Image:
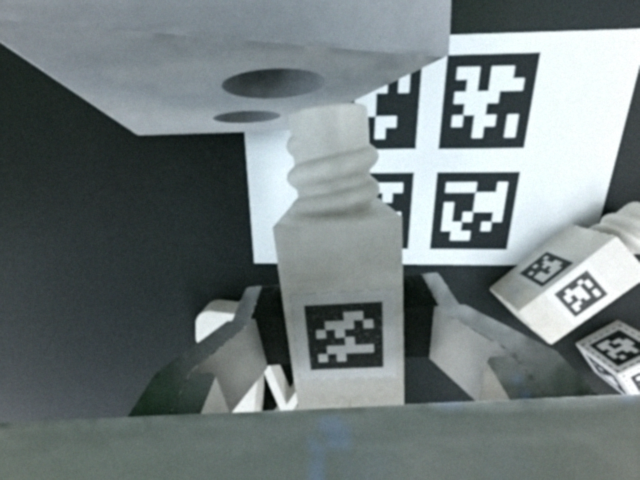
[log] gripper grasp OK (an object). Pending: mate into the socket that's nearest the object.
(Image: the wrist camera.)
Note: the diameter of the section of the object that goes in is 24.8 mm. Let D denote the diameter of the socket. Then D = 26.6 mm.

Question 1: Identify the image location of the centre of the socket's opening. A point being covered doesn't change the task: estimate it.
(274, 86)
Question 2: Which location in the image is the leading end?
(327, 111)
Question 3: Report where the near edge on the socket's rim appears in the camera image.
(268, 68)
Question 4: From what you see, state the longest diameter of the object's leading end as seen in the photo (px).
79
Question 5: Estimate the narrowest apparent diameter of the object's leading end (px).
13
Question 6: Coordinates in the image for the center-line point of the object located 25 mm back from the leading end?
(335, 208)
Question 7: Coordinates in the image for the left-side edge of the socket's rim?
(223, 89)
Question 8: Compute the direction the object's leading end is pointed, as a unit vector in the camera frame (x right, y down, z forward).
[-0.09, -0.96, -0.27]
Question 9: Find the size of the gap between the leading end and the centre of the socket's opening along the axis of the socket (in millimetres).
7.7
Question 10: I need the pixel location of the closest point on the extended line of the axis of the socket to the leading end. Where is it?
(278, 117)
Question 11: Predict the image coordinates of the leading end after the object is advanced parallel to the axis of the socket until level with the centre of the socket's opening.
(325, 77)
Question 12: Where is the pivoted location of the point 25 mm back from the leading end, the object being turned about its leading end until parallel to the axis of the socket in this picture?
(334, 208)
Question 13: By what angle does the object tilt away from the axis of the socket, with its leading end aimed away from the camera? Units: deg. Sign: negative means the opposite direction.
-1.0
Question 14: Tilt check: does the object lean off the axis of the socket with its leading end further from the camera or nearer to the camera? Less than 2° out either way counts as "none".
none
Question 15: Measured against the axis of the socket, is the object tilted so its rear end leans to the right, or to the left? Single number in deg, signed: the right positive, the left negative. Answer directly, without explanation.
0.7
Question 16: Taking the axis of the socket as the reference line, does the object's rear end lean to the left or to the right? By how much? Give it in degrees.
0.7° right
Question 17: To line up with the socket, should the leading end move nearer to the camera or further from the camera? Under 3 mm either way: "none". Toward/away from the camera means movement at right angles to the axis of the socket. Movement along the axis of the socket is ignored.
further
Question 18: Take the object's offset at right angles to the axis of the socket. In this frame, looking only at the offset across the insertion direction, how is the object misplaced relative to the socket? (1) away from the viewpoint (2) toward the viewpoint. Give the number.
2
